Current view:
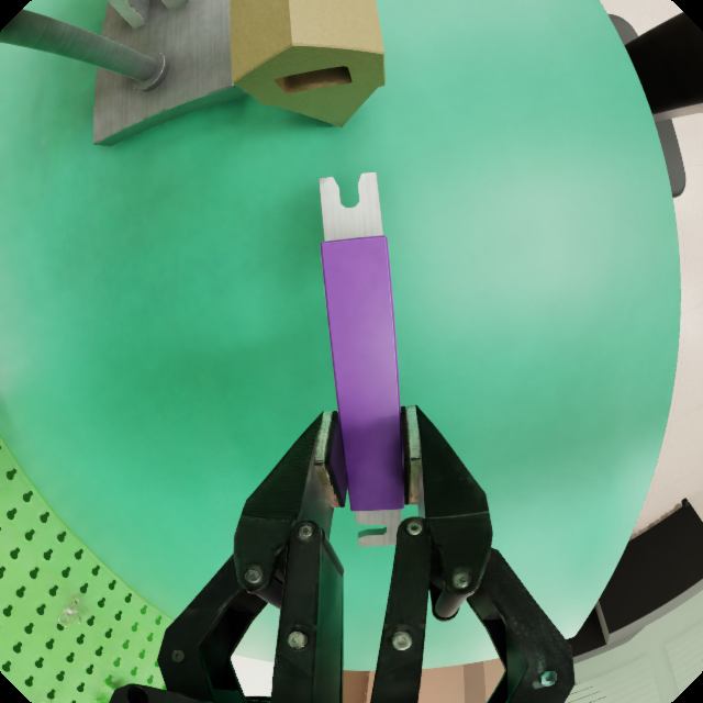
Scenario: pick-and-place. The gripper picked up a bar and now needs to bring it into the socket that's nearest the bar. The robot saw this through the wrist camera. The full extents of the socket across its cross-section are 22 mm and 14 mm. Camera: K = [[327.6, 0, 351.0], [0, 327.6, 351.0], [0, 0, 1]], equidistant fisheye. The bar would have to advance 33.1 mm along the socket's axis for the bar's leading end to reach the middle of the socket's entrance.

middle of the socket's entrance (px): (314, 80)
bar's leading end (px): (347, 176)
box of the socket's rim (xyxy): [272, 65, 352, 94]
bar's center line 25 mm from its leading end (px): (355, 252)
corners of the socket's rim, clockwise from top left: (272, 79), (347, 65), (352, 83), (286, 94)
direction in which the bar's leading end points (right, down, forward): [-0.10, -0.97, -0.20]
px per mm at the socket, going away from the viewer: 1.2
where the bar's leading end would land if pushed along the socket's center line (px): (337, 83)

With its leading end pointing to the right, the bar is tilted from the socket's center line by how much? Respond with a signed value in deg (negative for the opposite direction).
0

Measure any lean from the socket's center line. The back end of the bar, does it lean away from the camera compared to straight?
No

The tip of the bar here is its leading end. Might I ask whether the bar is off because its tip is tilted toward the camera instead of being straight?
No

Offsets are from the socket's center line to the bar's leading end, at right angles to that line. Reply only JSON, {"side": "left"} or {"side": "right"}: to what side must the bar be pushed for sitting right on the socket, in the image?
{"side": "left"}

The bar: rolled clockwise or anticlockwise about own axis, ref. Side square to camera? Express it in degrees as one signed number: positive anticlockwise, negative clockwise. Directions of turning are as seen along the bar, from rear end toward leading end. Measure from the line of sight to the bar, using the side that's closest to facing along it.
3

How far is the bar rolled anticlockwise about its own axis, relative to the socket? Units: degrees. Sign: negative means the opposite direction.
-3

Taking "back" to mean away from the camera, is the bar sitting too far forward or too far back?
too far back

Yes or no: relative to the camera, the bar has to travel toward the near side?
Yes
